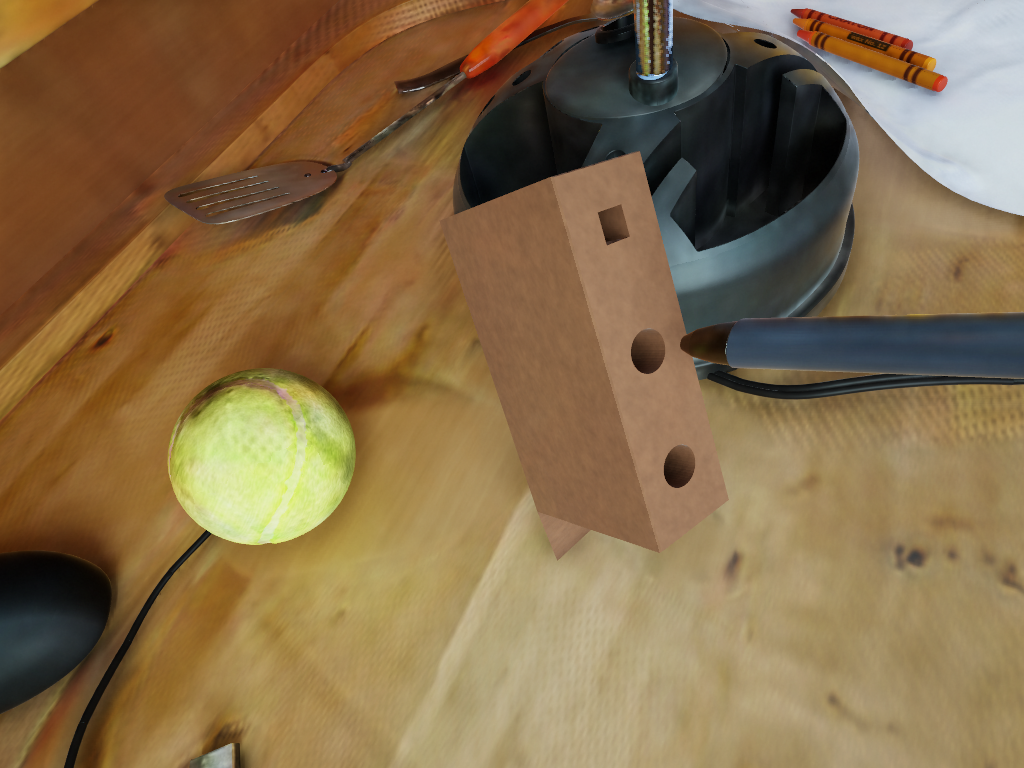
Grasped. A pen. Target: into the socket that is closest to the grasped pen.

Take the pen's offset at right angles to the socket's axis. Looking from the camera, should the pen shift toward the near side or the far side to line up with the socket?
Far side
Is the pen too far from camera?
No
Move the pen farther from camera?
Yes
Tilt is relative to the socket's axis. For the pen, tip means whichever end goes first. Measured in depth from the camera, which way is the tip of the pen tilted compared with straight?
Toward the camera
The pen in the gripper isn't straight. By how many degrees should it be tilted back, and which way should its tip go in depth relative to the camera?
9°, tip away from the camera
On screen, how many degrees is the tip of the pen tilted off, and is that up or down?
2°, up
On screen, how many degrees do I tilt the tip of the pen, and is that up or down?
2°, down
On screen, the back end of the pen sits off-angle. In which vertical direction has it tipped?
Down
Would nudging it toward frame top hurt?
Yes
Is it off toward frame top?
Yes
